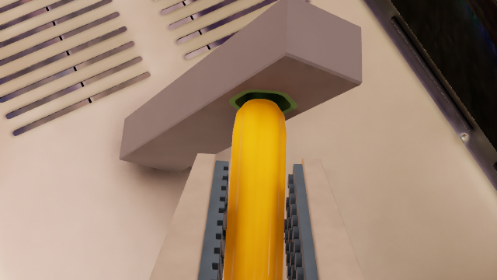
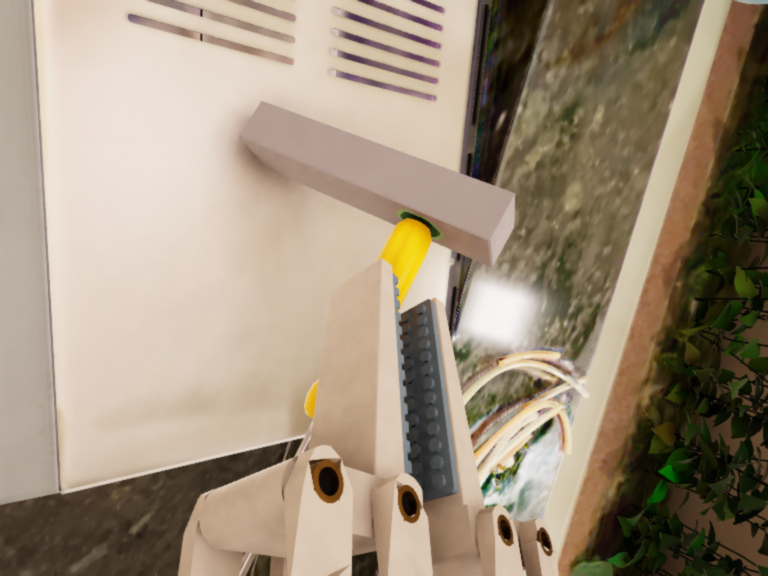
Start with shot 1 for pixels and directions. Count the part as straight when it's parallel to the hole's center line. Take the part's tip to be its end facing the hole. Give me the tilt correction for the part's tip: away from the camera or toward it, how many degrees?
Toward the camera, 4.3°
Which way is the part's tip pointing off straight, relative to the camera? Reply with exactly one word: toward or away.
away
